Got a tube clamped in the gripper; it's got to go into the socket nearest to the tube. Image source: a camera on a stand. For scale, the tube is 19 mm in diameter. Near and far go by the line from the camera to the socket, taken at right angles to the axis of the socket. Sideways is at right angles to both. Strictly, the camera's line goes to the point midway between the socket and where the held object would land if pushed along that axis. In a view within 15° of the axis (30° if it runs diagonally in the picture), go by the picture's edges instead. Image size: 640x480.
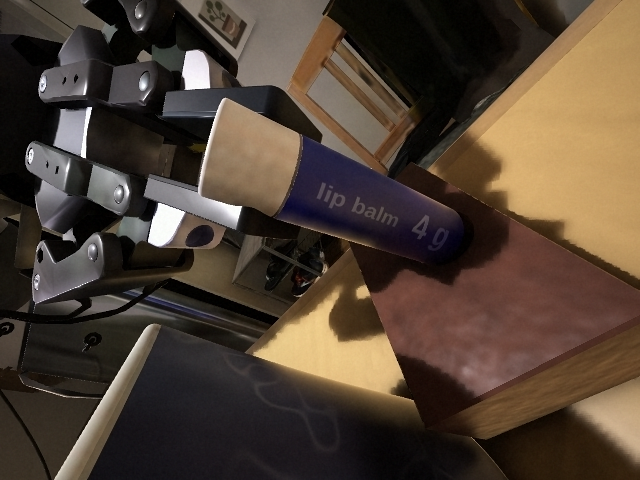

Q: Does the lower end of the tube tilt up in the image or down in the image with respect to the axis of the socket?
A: up
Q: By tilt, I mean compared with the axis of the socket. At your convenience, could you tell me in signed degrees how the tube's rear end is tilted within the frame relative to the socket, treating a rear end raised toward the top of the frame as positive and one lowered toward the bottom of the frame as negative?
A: -12°
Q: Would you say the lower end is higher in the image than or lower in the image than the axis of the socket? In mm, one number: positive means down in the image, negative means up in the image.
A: 1
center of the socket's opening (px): [440, 237]
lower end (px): [434, 235]
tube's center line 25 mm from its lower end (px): [375, 212]
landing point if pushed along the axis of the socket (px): [439, 239]
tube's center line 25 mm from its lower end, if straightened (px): [383, 192]
